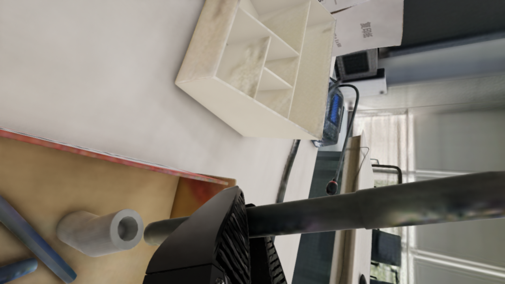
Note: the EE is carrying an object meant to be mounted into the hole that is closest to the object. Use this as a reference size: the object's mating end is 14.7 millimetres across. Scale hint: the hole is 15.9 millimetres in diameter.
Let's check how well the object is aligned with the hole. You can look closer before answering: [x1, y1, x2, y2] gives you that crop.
[90, 184, 190, 284]
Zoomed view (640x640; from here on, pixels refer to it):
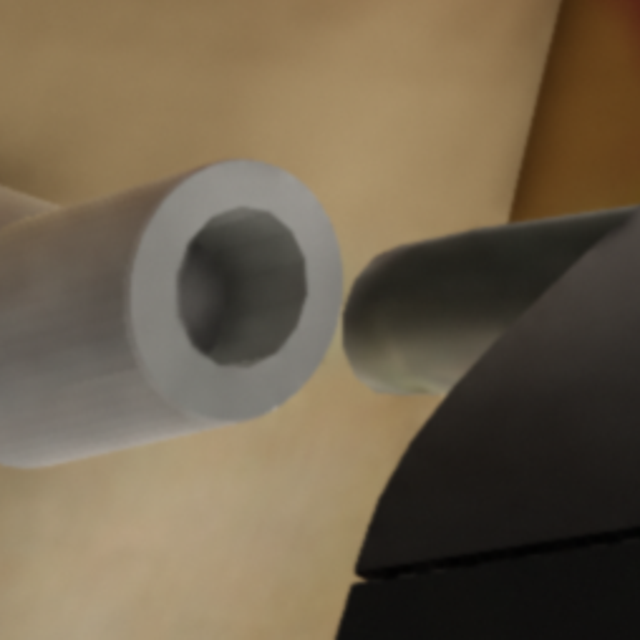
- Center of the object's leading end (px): (389,320)
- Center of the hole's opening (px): (244,285)
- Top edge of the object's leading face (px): (385,247)
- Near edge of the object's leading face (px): (330,336)
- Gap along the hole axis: 20 mm
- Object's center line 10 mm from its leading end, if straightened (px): (471,300)
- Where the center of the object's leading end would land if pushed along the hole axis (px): (239,356)
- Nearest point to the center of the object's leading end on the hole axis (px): (391,247)
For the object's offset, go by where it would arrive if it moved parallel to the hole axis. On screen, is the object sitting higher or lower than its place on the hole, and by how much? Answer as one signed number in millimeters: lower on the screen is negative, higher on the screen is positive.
-7 mm
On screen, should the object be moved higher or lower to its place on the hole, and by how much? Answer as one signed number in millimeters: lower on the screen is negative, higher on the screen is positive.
+7 mm
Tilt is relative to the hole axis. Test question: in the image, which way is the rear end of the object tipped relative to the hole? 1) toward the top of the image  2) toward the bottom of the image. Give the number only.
2
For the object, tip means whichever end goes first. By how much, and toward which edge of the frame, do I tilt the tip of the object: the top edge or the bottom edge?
5° toward the bottom edge
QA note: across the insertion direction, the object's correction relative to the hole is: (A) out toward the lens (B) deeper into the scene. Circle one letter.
B
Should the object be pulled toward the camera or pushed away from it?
pushed
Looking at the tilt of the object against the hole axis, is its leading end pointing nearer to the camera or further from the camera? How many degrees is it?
4° further
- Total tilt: 7°
